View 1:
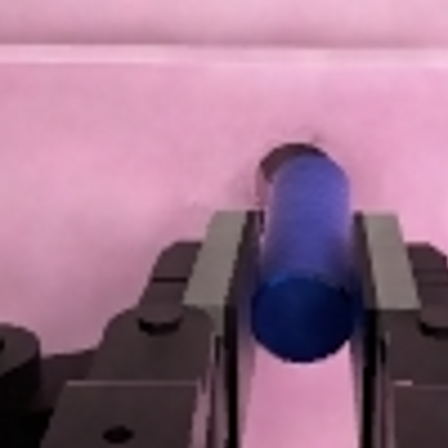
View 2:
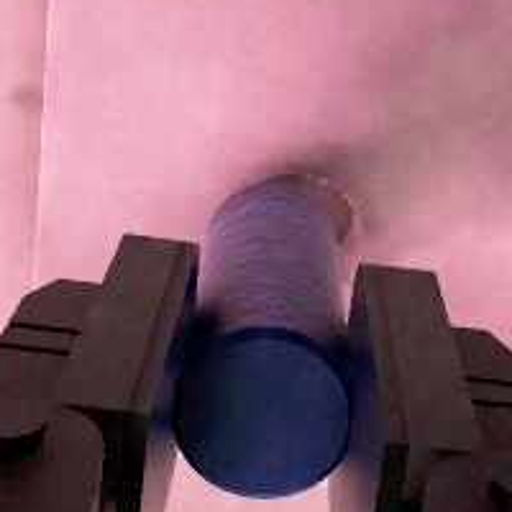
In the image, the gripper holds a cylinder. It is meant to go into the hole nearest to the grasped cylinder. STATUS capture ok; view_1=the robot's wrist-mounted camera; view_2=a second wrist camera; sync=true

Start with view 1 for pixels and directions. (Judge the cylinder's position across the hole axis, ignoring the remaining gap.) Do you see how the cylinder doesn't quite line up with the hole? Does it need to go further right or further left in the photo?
It needs to go further left.

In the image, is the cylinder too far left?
No

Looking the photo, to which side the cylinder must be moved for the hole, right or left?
Left

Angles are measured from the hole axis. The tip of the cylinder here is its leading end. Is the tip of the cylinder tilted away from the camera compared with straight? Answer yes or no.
no

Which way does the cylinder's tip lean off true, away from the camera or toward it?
Toward

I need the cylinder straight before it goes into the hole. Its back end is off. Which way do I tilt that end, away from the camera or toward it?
Toward the camera.
